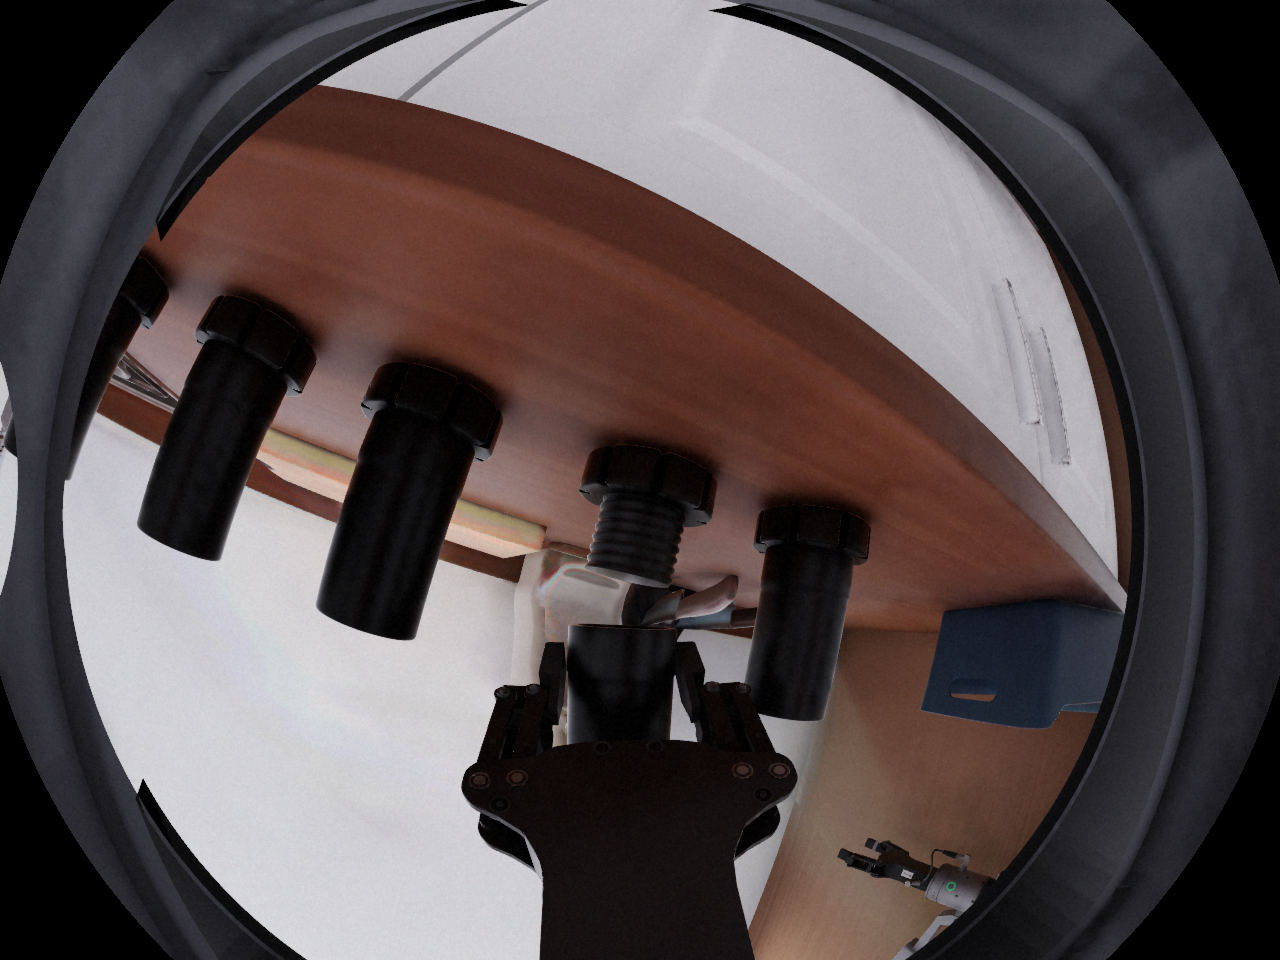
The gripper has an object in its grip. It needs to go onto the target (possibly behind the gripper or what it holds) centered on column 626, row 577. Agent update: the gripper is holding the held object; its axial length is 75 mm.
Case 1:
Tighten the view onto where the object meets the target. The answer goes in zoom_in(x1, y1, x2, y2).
zoom_in(480, 450, 760, 730)
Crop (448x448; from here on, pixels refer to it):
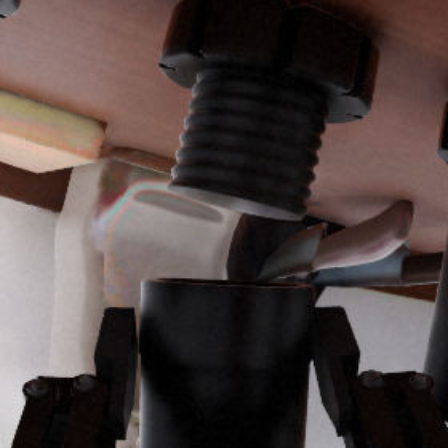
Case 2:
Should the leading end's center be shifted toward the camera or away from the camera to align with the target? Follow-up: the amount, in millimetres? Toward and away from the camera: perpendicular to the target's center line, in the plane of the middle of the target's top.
Hard to tell from this view: somewhere between 10 mm toward and 8 mm away. I'd look again from closer, or from another side.
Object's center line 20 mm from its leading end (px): (225, 361)
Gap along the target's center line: 19 mm
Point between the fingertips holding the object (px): (225, 338)
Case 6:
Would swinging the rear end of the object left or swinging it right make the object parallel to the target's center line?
Left
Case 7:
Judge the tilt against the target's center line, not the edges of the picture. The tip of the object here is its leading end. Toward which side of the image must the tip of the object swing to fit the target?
Right
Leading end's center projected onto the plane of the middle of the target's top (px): (246, 208)
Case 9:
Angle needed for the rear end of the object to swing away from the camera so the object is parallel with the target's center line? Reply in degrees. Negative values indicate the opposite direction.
-1
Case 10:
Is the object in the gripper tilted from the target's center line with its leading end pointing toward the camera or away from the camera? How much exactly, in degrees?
1° toward
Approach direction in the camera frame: [0.22, -0.93, 0.30]
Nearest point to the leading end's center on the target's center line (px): (216, 279)
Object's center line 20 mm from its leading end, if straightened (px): (210, 359)
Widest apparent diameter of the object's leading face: 173 px
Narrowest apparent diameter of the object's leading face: 6 px
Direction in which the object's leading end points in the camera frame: [0.04, -0.96, 0.28]
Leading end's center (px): (228, 282)
